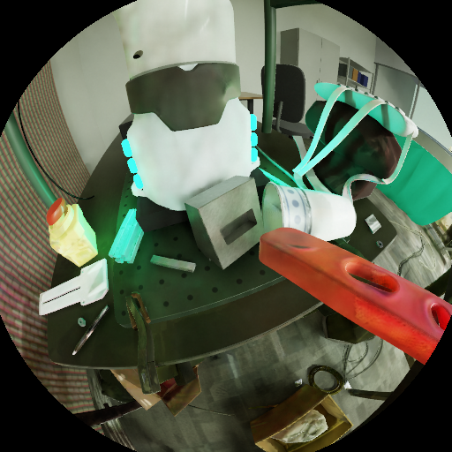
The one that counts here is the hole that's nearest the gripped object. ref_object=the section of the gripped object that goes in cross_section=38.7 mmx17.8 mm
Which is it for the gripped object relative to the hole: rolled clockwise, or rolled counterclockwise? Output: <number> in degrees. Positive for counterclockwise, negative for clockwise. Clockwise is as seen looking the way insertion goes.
-19
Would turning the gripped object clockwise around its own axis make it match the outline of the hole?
no
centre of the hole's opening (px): [240, 226]
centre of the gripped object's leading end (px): [270, 240]
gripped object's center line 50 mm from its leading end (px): [330, 271]
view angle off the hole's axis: 46°
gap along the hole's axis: 34.9 mm
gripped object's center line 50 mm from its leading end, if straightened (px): [331, 269]
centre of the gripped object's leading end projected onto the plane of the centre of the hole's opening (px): [240, 225]
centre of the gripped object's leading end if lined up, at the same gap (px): [270, 241]
